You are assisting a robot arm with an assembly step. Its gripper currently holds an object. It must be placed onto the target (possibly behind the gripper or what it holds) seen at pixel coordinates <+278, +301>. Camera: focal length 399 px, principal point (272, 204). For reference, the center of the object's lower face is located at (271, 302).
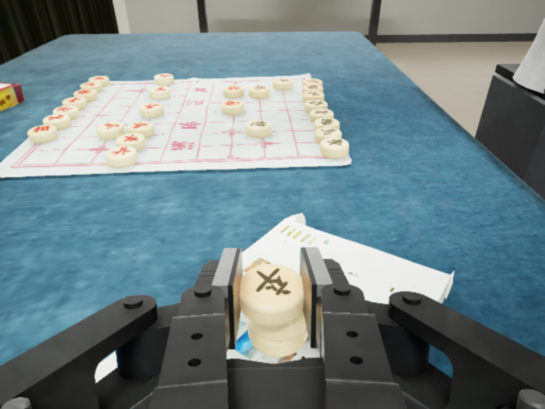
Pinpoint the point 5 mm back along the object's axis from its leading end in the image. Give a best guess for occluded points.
(271, 293)
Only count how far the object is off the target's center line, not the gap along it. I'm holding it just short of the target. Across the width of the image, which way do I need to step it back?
To the right.
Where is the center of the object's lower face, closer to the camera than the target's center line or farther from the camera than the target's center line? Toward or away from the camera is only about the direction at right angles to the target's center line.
Closer
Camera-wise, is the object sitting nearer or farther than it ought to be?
nearer
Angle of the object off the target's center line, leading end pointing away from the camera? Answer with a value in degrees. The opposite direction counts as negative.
-1.1
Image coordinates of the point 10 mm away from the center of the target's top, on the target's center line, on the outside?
(278, 282)
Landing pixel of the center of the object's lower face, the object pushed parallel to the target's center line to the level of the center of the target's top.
(271, 306)
